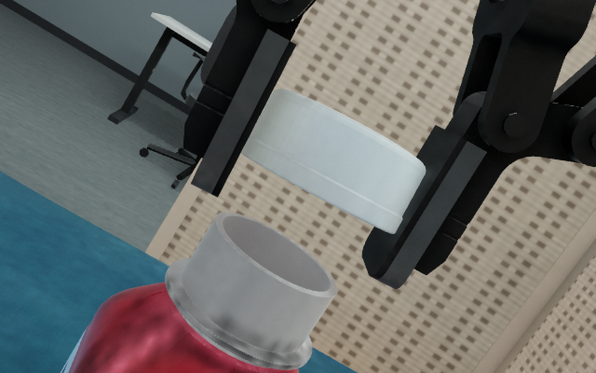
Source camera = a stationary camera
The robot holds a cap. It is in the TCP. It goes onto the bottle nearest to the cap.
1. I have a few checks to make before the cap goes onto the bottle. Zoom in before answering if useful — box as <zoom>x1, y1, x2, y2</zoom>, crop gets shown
<zoom>170, 50, 430, 310</zoom>
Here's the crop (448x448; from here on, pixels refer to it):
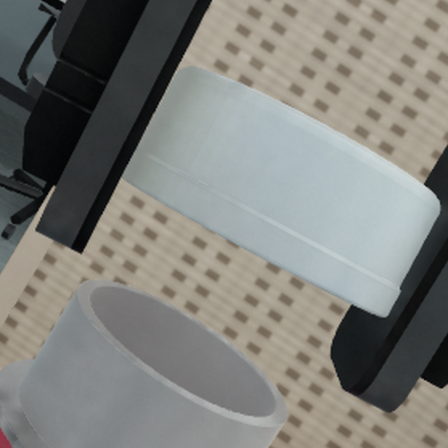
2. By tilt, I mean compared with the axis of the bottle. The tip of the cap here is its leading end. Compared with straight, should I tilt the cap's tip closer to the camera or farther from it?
Farther from the camera.
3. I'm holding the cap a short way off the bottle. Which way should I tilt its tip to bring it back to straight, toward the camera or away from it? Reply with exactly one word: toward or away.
away
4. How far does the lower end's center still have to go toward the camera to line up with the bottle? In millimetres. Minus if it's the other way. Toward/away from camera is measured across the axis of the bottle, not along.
0
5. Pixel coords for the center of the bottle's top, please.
[185, 347]
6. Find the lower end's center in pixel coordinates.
[252, 246]
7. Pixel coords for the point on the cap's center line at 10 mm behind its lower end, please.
[287, 180]
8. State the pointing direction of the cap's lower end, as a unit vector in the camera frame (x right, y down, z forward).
[-0.47, 0.88, 0.04]
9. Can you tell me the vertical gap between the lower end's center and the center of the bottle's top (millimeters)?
17
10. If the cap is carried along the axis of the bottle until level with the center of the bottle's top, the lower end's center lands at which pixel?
[185, 348]
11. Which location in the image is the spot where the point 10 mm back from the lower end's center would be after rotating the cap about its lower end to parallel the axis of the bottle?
[292, 183]
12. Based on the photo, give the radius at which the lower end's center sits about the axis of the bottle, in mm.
0
